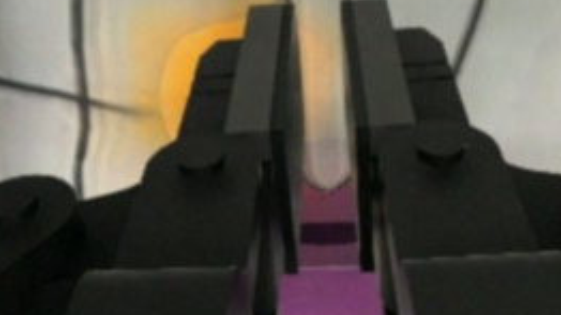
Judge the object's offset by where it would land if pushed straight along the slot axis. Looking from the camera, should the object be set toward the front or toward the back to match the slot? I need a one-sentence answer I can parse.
It should be set toward the back.
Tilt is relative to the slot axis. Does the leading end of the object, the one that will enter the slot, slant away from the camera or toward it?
toward
